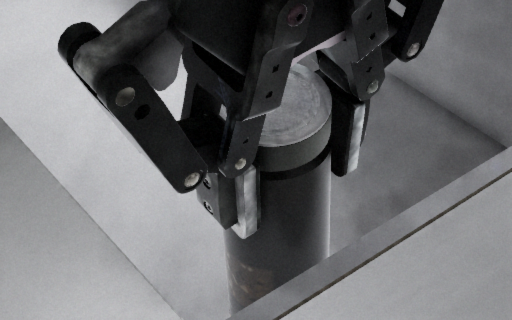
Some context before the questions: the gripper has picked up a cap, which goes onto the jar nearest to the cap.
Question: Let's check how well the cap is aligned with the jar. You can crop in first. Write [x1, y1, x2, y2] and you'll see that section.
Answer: [190, 30, 430, 270]
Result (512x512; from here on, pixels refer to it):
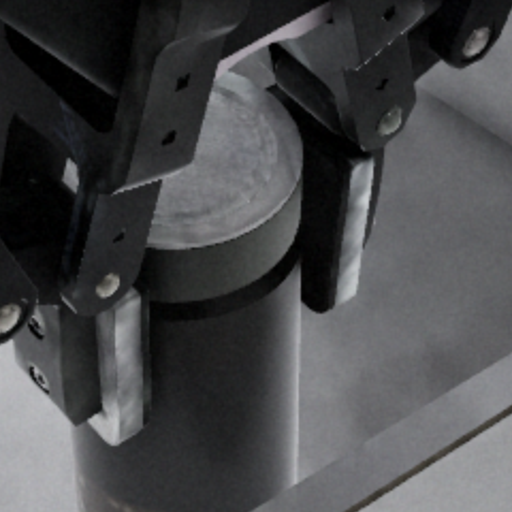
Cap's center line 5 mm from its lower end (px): [173, 184]
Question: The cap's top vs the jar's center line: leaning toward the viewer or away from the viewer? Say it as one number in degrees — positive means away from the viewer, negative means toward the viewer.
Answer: -7
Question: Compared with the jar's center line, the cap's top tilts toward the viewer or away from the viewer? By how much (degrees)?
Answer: 7 degrees toward
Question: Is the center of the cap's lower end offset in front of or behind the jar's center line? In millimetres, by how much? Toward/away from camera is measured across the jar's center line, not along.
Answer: 0.2 mm in front
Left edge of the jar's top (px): [51, 242]
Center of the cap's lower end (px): [173, 206]
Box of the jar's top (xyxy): [53, 162, 299, 320]
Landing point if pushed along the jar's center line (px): [174, 238]
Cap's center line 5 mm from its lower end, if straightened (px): [172, 182]
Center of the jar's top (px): [176, 237]
